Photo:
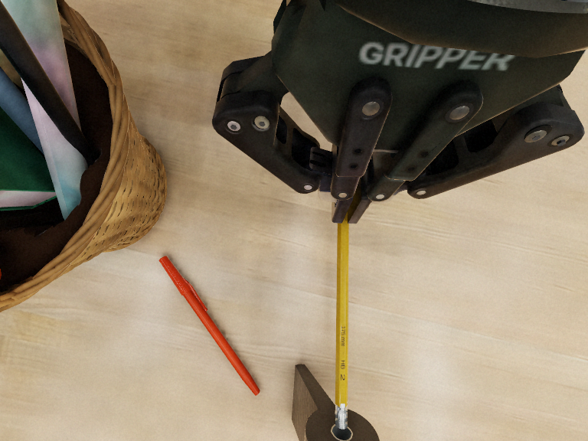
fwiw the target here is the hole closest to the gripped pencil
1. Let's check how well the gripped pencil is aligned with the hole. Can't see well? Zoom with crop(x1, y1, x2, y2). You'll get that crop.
crop(280, 341, 380, 441)
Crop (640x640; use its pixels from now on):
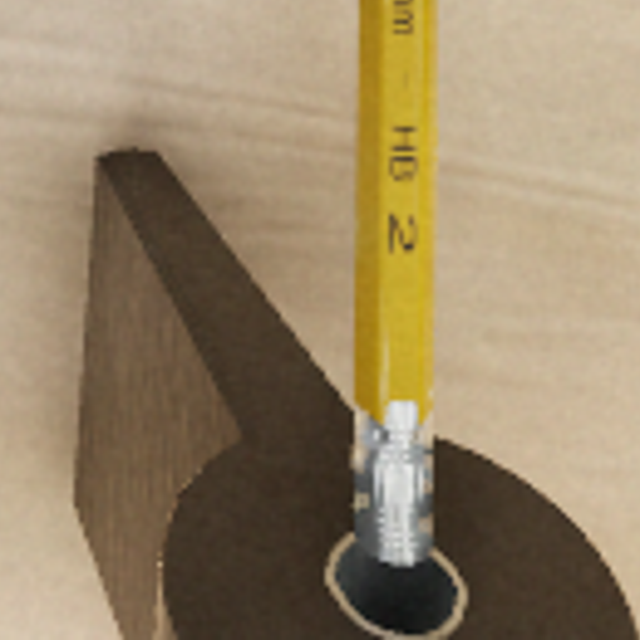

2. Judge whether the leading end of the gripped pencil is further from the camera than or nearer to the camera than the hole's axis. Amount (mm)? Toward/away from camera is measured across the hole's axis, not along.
nearer, 0.5 mm
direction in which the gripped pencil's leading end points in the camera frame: [-0.03, 0.99, -0.13]
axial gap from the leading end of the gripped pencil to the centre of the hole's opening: 4.7 mm
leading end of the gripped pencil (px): [393, 536]

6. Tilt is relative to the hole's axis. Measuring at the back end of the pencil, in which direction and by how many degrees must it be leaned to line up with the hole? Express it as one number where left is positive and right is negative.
-3°

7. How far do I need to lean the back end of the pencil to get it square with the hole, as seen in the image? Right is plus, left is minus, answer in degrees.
3°
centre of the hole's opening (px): [395, 583]
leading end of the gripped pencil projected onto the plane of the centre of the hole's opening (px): [390, 586]

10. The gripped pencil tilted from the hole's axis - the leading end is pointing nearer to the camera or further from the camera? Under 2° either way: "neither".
nearer

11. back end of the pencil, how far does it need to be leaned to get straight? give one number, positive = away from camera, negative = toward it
-4°
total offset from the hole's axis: 0.7 mm
